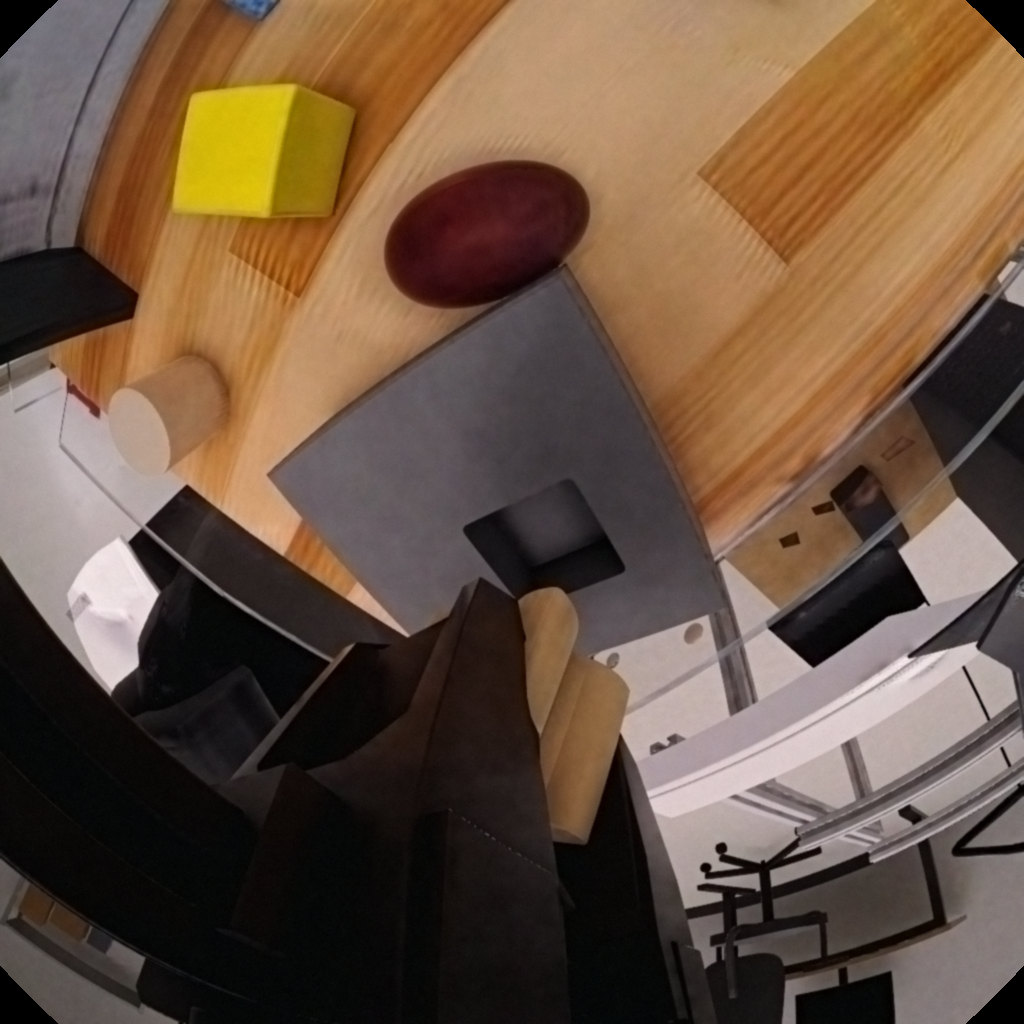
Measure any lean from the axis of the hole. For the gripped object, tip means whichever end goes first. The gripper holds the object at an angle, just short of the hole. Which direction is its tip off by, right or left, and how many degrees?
Right, 12 degrees
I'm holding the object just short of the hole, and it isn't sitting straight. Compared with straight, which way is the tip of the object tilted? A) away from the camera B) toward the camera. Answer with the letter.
B
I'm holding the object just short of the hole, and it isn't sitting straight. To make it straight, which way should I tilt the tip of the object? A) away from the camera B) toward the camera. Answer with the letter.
A
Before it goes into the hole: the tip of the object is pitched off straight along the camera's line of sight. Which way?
Toward the lens
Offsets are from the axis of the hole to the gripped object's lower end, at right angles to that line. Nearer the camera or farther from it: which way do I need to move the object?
Farther from it.
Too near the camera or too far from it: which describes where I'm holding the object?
Too near the camera.
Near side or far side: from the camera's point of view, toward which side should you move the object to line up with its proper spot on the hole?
Far side
